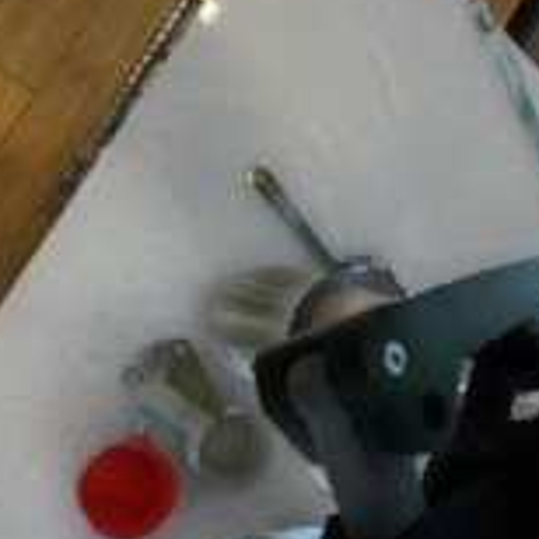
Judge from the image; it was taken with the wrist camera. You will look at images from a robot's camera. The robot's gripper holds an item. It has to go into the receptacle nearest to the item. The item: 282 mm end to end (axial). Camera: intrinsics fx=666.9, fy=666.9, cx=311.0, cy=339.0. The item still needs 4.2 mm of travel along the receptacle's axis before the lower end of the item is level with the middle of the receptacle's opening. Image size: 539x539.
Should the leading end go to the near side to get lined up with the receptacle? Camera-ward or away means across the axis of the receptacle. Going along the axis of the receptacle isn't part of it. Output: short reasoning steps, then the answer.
Leading end at (349, 328), receptacle at (356, 342)
Gap along the axis ≈ 4.2 mm
Pushed straight in, it lands at (345, 327)
Its miss has a component of 14.1 px to the near side
Scale that way ≈ 1.66 px/mm
Offset = 14.1 / 1.66 = 8.5 mm
=> No
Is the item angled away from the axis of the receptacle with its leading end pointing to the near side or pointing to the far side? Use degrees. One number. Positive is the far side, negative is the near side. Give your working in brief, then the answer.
If it were straight, the item would be seen about 29° from end-on
It's seen about 23° from end-on
Its tail end leans 29 - 23 = 6° to the near side, so its leading end points to the far side
=> 6
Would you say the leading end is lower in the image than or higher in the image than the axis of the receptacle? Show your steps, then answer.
Leading end at (349, 328), receptacle at (356, 342)
Gap along the axis ≈ 4.2 mm
Pushed straight in, it lands at (345, 327)
Its miss has a component of 12.5 px toward the top of the picture
Scale that way ≈ 1.9 px/mm
Offset = 12.5 / 1.9 = 6.6 mm
=> Higher
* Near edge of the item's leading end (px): (311, 321)
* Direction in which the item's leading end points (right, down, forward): [-0.34, -0.06, 0.94]
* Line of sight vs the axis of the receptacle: 30°
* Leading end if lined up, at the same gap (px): (360, 343)
